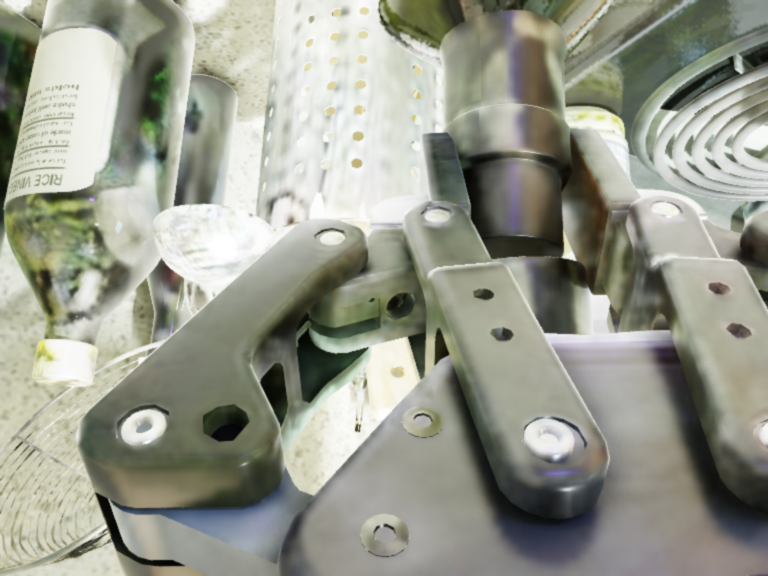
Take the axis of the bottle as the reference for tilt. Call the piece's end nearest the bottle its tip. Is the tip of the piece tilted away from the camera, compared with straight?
No

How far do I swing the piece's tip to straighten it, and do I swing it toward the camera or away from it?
7°, away from the camera

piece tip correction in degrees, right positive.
2

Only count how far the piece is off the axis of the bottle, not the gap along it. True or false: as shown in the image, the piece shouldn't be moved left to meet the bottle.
False

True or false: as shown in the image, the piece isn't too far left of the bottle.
True

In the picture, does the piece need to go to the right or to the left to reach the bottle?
It needs to go to the left.
